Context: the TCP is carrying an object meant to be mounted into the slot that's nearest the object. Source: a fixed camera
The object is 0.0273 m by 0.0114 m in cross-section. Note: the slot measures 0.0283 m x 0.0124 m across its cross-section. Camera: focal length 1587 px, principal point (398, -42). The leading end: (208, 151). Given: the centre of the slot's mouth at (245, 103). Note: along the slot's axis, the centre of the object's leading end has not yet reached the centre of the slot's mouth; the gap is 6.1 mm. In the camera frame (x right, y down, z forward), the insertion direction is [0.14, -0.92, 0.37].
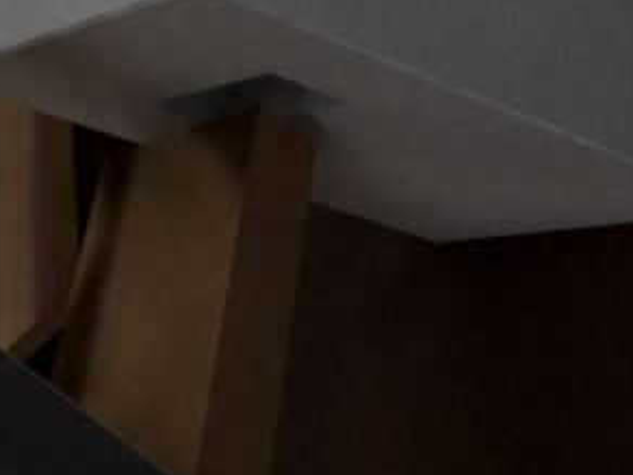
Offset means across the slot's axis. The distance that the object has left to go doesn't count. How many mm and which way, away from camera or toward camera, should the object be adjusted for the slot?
4.3 mm toward the camera.

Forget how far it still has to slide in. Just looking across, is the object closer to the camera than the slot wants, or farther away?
farther away

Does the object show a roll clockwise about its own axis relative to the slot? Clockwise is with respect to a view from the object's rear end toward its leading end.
Yes

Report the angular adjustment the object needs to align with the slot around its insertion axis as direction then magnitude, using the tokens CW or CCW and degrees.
CCW 11.4

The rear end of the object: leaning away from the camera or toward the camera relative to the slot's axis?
Toward

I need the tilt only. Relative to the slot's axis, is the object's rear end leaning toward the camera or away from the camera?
Toward

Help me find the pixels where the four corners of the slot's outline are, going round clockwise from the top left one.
(147, 103), (270, 72), (349, 102), (223, 130)

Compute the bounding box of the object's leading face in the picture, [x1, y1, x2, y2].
[103, 102, 316, 196]

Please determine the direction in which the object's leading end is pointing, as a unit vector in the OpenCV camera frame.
[0.09, -0.78, 0.62]

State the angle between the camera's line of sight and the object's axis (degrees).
59.3 degrees

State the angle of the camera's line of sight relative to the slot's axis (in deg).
74.2 degrees

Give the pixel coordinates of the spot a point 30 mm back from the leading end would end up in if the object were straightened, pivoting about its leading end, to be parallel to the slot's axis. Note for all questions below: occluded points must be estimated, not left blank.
(162, 385)

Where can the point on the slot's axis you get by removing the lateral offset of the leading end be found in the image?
(236, 148)

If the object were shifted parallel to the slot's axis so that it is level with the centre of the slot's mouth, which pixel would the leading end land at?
(217, 107)
